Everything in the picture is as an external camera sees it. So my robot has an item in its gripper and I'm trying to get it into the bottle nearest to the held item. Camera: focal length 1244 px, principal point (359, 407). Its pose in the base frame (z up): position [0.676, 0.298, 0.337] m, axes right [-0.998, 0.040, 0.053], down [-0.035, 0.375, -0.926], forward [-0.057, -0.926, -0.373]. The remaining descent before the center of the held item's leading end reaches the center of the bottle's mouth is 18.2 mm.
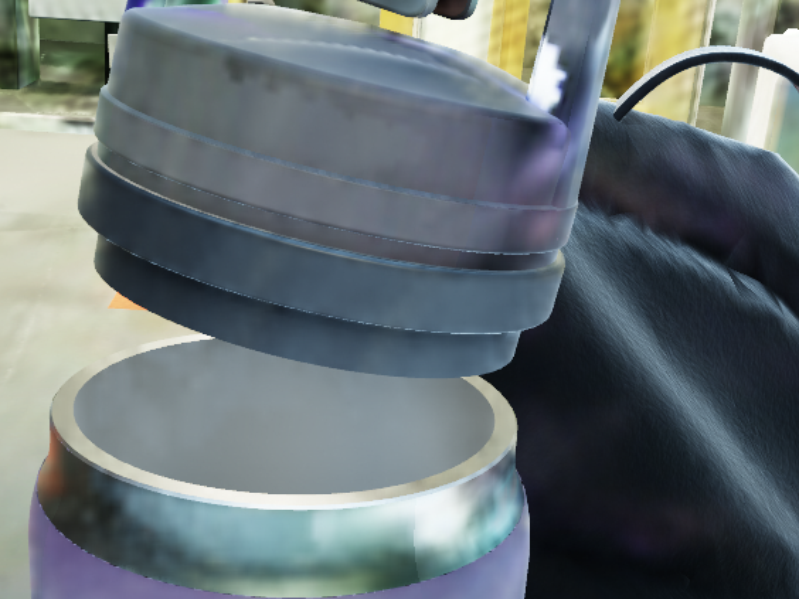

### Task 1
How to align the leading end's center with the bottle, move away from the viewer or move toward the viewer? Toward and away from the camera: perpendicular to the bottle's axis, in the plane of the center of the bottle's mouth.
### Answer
toward
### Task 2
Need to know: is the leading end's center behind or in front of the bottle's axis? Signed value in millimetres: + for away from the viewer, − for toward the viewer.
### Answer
1
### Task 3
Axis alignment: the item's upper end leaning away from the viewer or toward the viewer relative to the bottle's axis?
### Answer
away
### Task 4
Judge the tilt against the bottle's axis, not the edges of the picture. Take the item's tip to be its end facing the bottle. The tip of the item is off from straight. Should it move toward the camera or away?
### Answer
away
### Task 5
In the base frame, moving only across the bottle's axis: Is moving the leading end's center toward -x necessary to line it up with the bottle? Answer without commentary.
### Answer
no
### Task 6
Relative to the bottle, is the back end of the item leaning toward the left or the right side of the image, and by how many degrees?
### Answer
Toward the right side, 10 degrees
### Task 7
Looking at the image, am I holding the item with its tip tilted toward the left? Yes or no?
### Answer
Yes
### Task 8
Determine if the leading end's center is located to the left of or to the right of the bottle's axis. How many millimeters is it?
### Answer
right, 3 mm
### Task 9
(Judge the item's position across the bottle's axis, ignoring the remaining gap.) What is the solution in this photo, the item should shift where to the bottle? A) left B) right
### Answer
A
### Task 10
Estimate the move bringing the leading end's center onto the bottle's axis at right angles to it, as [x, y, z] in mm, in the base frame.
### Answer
[2.9, 1.0, 0.0]
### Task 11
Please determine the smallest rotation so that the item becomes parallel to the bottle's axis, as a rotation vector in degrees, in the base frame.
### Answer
[-2, 10, 0]
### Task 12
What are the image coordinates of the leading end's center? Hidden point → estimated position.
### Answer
(308, 298)
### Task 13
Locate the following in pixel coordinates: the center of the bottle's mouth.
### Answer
(286, 403)
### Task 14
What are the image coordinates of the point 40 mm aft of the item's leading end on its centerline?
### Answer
(363, 51)
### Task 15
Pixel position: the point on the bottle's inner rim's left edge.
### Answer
(74, 395)
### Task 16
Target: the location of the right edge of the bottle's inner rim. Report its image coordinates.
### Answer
(495, 411)
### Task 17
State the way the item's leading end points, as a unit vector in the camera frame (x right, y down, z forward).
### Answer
[-0.23, 0.92, 0.32]
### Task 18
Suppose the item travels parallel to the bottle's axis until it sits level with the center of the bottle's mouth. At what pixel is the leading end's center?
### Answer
(304, 401)
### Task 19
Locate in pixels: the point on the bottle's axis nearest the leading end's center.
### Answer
(290, 299)
